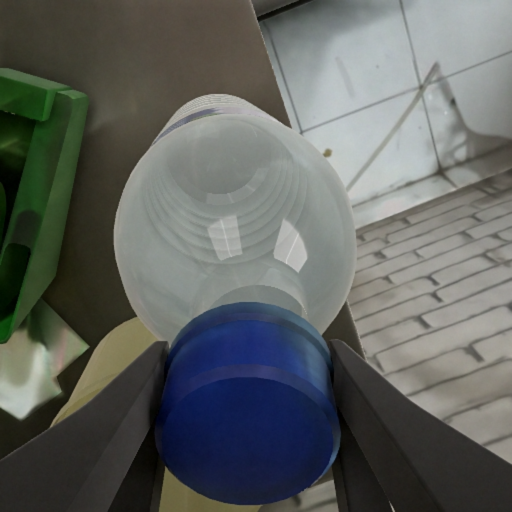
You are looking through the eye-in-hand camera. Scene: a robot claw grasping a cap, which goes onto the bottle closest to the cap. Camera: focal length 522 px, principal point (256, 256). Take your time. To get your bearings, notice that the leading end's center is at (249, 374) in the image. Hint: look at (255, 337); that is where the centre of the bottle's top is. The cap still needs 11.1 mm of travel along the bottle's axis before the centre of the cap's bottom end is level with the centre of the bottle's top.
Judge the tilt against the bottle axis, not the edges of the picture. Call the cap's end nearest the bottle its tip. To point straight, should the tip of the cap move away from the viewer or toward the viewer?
away
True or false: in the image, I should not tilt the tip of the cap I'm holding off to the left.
False
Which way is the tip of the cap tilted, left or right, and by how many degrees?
Right, 6.6 degrees
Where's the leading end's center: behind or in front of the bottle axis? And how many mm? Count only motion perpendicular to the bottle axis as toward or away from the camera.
Behind, 2 mm
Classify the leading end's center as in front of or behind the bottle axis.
Behind
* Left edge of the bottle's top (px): (198, 347)
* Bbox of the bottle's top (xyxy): [198, 284, 310, 386]
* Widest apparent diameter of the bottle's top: 113 px
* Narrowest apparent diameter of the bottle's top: 99 px
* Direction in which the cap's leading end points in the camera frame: [0.01, -0.43, 0.90]
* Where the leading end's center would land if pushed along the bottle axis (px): (245, 348)
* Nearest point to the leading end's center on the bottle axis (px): (260, 362)
